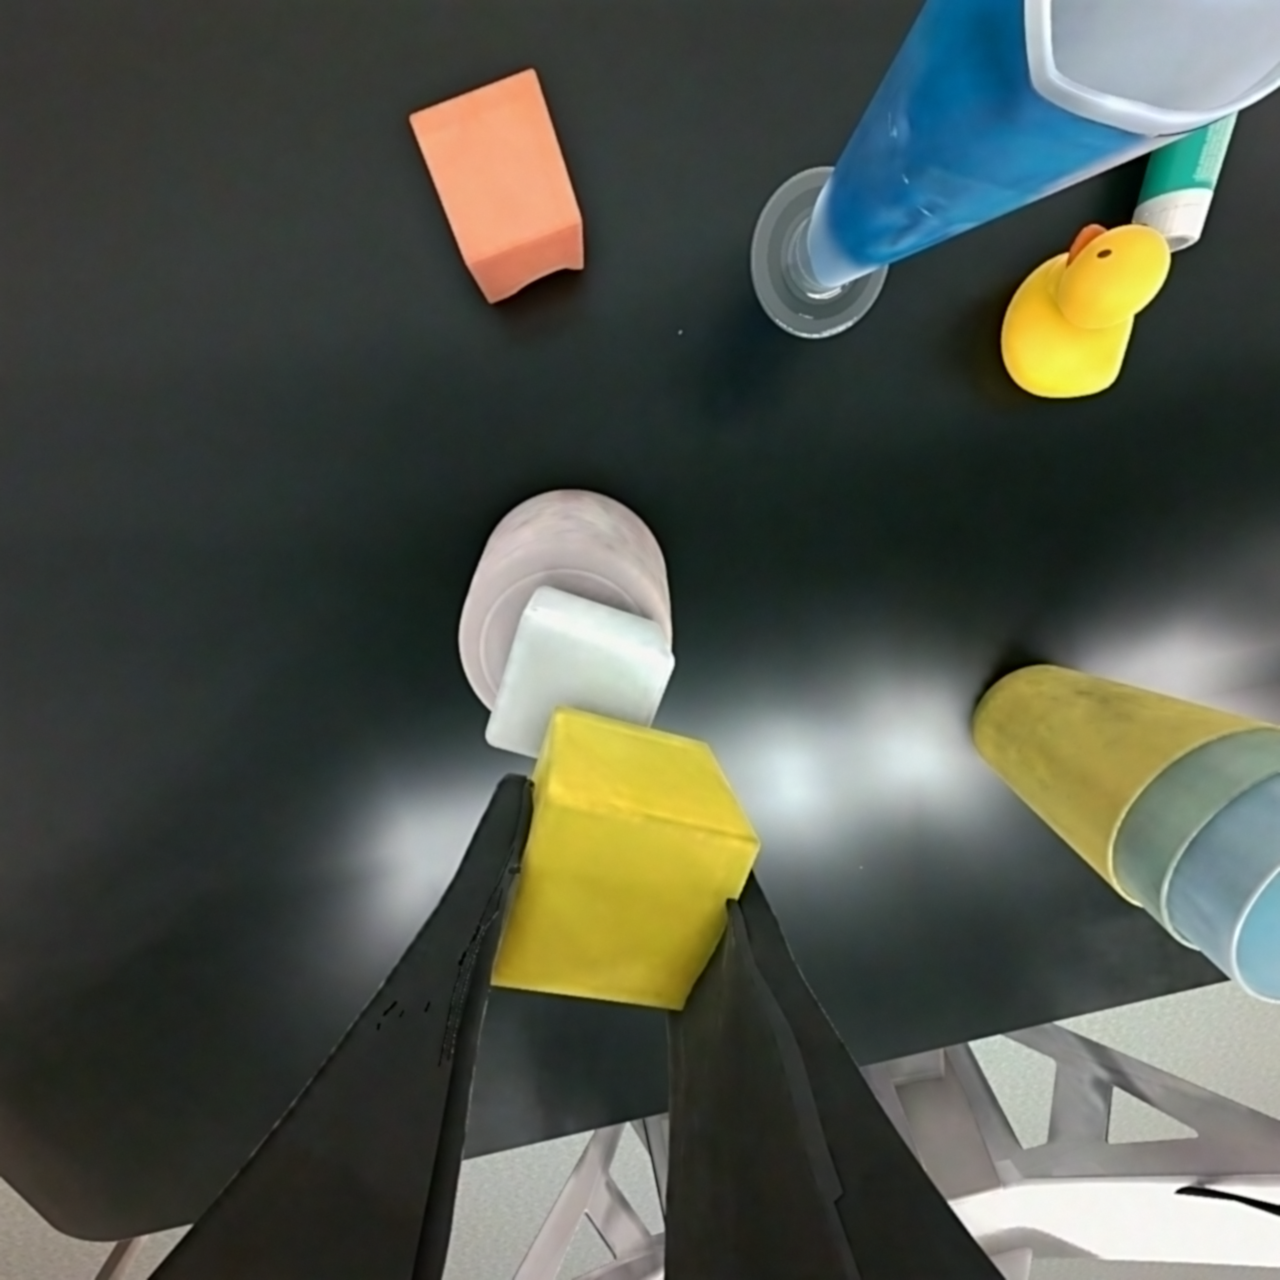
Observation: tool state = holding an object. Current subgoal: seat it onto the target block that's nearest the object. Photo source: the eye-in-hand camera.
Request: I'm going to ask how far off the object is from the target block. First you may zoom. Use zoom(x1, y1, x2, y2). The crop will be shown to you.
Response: zoom(380, 540, 930, 1090)
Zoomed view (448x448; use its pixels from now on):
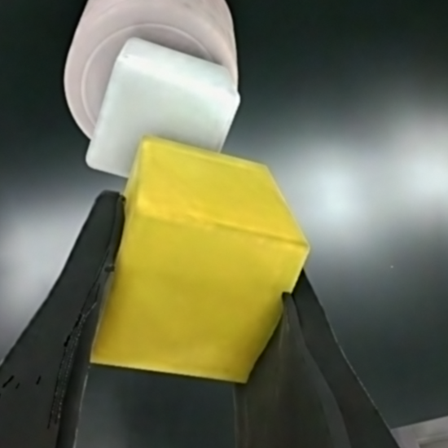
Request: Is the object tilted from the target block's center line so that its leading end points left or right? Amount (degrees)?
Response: Left, 2 degrees
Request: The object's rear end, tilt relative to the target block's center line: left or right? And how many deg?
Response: Right, 2 degrees
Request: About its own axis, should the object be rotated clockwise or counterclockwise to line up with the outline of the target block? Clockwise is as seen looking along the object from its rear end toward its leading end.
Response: Clockwise
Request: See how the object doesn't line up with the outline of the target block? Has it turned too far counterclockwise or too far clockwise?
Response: counterclockwise
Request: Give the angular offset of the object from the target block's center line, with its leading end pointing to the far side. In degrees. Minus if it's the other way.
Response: 3
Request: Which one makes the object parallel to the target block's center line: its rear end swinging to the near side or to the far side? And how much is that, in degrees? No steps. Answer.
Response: Far side, 3 degrees
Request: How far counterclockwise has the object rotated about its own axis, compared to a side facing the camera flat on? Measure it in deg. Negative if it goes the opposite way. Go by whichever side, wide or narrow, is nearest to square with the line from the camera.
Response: -23
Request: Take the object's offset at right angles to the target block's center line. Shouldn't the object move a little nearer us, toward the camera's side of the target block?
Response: Yes
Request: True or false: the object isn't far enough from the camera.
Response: False
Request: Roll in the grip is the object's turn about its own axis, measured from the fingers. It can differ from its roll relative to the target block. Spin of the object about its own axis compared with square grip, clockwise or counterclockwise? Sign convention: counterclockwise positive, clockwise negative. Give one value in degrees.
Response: 0
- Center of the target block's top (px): x=162, y=134
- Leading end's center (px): x=186, y=206
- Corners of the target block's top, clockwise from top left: x=118, y=58, x=242, y=98, x=201, y=199, x=84, y=169
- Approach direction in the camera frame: [-0.09, -0.32, 0.94]
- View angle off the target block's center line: 26 degrees
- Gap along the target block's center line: 3.1 mm
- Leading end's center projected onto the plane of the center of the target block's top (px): x=186, y=199
